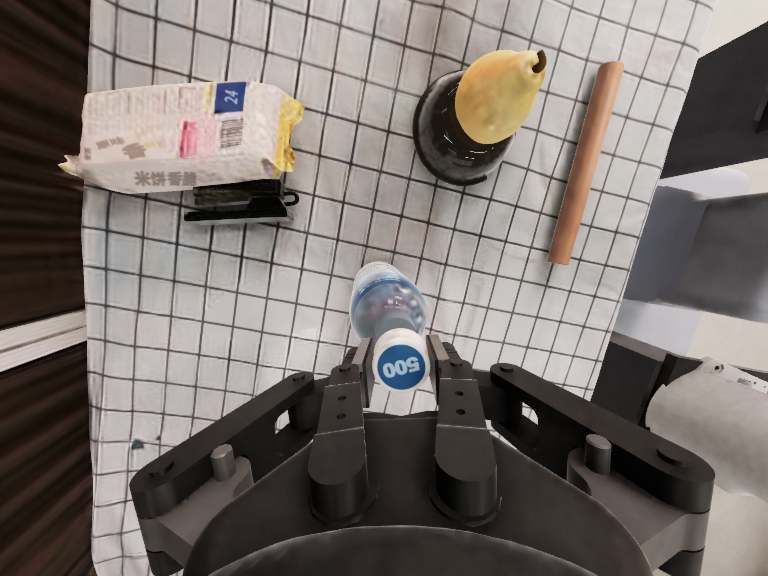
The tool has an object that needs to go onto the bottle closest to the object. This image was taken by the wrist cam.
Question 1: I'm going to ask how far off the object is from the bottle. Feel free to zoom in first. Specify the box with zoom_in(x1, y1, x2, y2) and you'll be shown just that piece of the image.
zoom_in(350, 290, 460, 400)
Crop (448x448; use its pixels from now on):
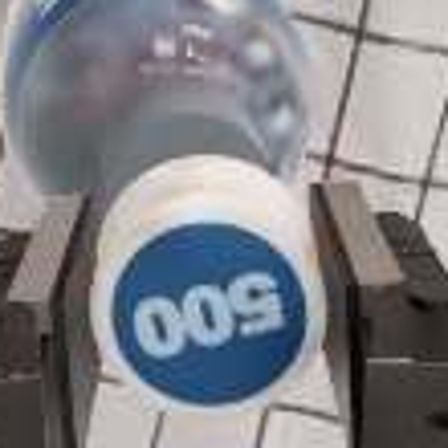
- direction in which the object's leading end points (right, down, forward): [0.05, -0.16, 0.99]
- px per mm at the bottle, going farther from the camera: 6.1
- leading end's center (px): [206, 261]
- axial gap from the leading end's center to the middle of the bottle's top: 14.4 mm

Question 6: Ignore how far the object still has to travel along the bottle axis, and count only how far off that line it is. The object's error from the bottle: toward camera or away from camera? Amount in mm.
Away from camera, 4.8 mm.
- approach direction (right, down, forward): [-0.08, -0.18, 0.98]
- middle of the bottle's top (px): [190, 191]
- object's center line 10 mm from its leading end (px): [207, 291]

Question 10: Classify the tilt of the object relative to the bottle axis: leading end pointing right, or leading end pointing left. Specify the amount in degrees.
6° right
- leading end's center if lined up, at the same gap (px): [204, 228]
